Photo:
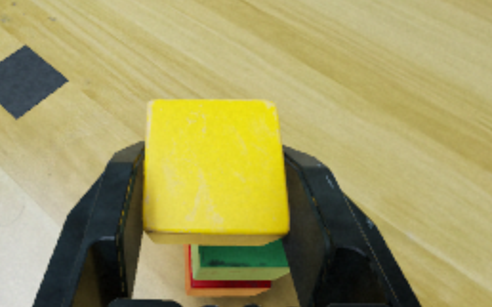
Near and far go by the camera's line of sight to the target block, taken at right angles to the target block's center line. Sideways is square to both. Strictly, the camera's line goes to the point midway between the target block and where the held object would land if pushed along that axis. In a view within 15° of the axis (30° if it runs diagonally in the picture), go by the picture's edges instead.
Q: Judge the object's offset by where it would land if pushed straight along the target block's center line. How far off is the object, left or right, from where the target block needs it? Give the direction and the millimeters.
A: 18 mm left
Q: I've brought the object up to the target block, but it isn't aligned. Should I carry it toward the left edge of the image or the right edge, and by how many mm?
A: The right edge, 18 mm
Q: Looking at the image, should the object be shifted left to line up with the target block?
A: No
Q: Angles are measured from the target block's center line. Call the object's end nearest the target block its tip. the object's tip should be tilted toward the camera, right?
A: yes
